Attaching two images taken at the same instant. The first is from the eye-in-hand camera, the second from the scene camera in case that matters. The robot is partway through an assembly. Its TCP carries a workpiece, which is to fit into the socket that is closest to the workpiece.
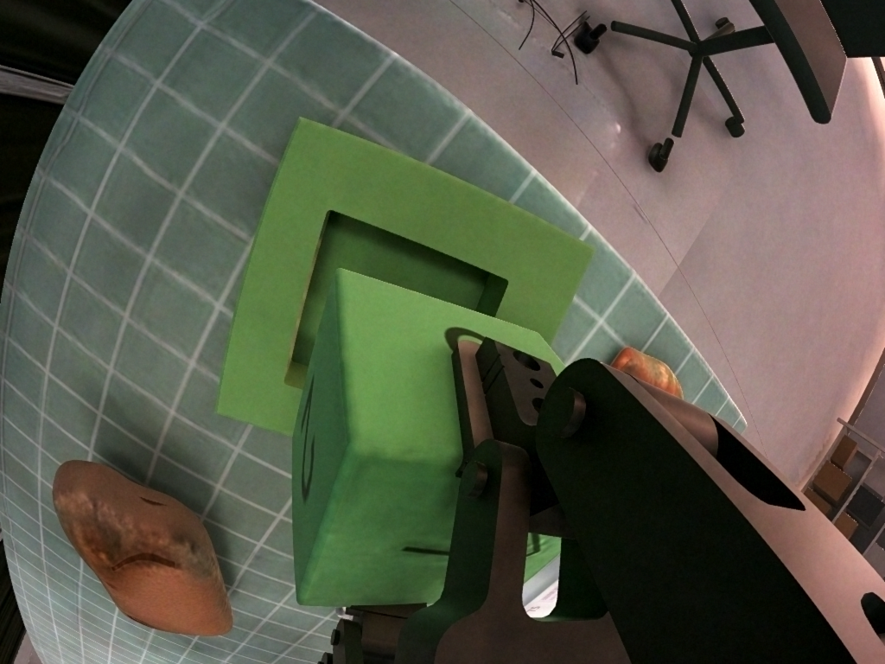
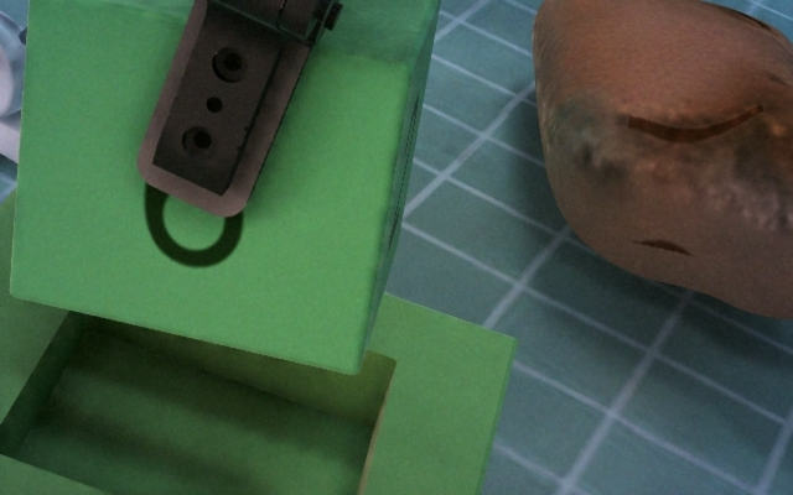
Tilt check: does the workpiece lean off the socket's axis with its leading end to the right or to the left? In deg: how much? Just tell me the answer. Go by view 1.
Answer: 0°
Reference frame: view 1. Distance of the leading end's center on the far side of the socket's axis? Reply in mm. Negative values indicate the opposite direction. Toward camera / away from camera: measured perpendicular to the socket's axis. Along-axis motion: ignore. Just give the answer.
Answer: 10
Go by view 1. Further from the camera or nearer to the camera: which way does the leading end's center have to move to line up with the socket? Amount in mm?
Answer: 10 mm nearer
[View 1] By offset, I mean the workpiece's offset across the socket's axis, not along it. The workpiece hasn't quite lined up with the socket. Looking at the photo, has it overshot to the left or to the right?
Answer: It has overshot to the right.
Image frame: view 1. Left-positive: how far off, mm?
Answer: -1 mm
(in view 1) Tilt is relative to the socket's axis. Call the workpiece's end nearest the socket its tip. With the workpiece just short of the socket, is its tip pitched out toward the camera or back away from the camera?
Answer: Out toward the camera
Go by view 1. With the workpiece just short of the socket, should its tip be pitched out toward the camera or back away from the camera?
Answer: Back away from the camera
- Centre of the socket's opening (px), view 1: (393, 331)
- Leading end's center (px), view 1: (411, 386)
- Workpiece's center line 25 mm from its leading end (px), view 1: (427, 440)
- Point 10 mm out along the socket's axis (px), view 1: (395, 340)
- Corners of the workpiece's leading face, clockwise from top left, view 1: (336, 265), (545, 332), (459, 460), (281, 434)
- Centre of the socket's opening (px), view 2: (210, 402)
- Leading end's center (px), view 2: (220, 271)
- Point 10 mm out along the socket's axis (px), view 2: (219, 368)
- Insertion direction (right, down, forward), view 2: [-0.26, 0.79, 0.56]
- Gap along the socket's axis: 30 mm
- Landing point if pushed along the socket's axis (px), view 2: (195, 373)
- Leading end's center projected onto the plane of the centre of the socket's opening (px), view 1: (400, 352)
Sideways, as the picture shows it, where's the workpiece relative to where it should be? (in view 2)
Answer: Too far left
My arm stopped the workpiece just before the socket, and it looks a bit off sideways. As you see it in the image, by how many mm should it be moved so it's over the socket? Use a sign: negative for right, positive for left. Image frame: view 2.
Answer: -5 mm
